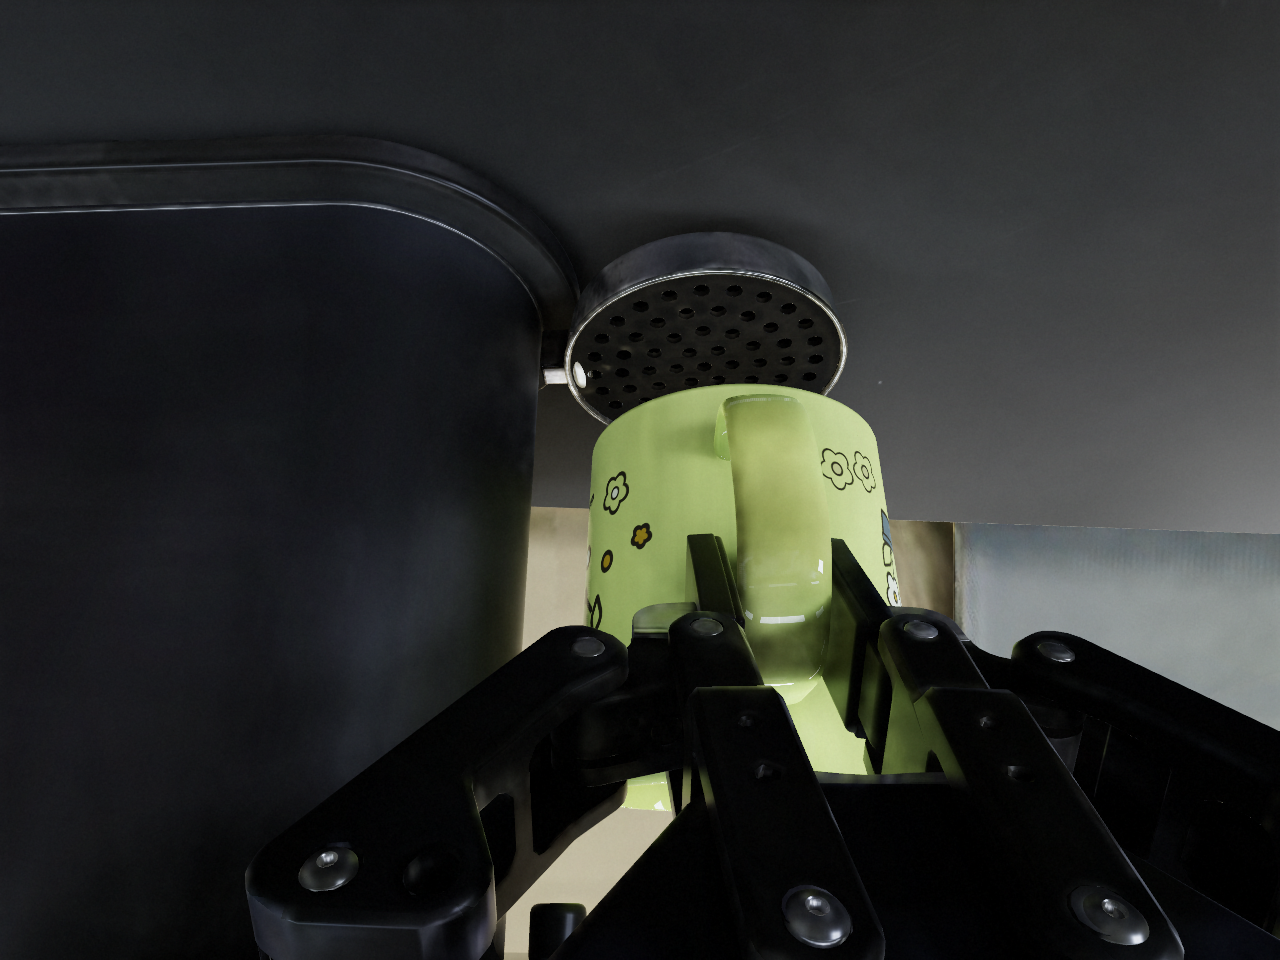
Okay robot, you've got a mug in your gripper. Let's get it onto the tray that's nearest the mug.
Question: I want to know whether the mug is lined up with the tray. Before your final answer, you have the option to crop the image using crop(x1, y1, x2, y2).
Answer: crop(290, 10, 1010, 730)
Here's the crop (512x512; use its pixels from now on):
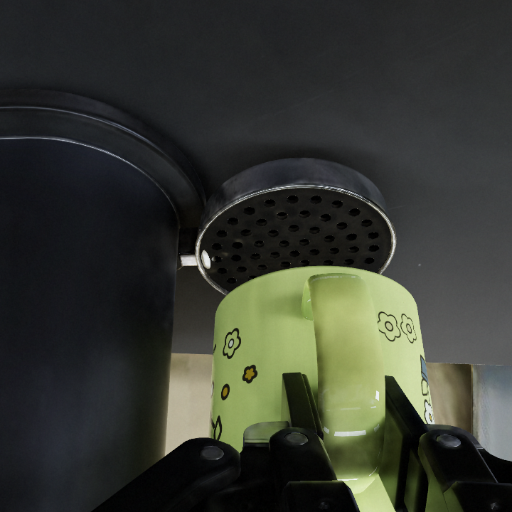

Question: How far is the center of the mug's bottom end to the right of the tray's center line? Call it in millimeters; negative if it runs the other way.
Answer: 10.5

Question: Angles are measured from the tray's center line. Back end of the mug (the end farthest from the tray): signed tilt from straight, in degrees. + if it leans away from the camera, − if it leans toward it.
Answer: 2°

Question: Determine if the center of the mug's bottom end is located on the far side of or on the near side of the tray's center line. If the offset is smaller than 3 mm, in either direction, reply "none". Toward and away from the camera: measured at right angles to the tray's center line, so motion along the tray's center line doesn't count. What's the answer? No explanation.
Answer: none

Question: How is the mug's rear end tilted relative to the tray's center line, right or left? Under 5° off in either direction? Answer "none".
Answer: none

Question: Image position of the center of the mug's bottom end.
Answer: [314, 318]

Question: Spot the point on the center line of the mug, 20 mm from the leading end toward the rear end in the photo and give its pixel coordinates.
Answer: [316, 362]

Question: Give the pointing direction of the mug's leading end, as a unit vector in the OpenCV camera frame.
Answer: [0.01, -0.90, 0.45]

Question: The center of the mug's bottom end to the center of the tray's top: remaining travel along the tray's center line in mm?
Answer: 33.3 mm

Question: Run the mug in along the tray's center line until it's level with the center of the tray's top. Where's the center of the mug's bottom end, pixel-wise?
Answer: [309, 254]
